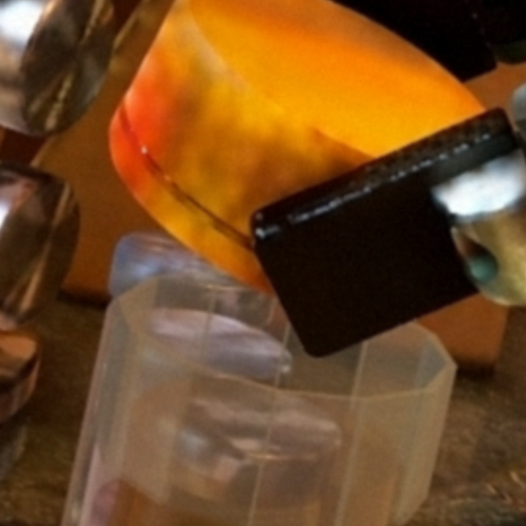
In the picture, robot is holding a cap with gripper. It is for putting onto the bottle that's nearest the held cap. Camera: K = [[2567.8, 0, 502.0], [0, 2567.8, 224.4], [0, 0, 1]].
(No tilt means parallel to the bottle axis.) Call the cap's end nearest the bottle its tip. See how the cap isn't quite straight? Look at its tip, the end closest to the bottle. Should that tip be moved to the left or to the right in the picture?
Right
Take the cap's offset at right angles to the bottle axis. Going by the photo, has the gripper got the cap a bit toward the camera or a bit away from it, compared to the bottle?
A bit away from the camera, 10.8 mm.
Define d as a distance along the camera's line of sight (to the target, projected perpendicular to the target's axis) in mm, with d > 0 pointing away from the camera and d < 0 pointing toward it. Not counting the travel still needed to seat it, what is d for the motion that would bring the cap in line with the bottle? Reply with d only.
-10.8
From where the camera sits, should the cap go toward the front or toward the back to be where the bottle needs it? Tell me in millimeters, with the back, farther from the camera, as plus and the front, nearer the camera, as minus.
-10.8 mm
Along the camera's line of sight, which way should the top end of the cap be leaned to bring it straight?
Away from the camera
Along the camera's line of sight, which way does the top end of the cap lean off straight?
Toward the camera
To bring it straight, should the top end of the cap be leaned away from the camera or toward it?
Lean it 6.4 degrees away from the camera.
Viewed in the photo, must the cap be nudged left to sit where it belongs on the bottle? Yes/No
No
